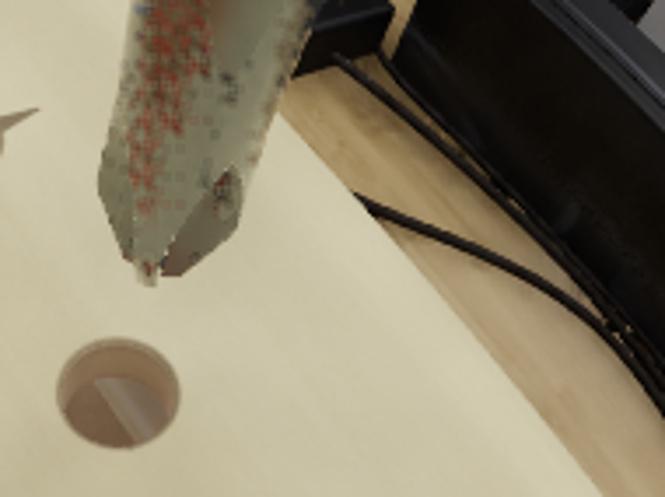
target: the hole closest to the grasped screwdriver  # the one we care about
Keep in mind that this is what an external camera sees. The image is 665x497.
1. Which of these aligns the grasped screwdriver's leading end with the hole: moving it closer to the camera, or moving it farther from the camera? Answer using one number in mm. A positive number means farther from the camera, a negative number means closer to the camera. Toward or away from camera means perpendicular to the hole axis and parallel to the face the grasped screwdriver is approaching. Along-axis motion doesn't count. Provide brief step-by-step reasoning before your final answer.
Bottom at (153, 263), hole at (118, 391)
Gap along the axis ≈ 19.1 mm
Pushed straight in, it lands at (138, 366)
Its miss has a component of 27.1 px farther from the camera
Scale that way ≈ 8.4 px/mm
Offset = 27.1 / 8.4 = 3.2 mm
=> -3.2
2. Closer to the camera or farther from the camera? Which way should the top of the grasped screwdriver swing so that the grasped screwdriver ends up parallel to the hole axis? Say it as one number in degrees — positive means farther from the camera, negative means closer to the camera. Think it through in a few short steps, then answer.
If it were straight, the grasped screwdriver would be seen about 35° from end-on
It's seen about 26° from end-on
Its top leans 35 - 26 = 9° closer to the camera, so its bottom points farther from the camera
=> 9
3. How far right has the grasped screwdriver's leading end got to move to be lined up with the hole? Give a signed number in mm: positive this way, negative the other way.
-1.7
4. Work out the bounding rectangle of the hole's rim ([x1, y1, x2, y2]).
[61, 341, 175, 444]
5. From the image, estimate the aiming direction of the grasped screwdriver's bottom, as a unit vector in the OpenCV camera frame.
[-0.27, 0.25, 0.93]
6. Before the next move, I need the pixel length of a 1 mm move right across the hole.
9.5
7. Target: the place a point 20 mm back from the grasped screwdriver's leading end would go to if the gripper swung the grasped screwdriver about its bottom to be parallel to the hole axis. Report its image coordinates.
(182, 100)
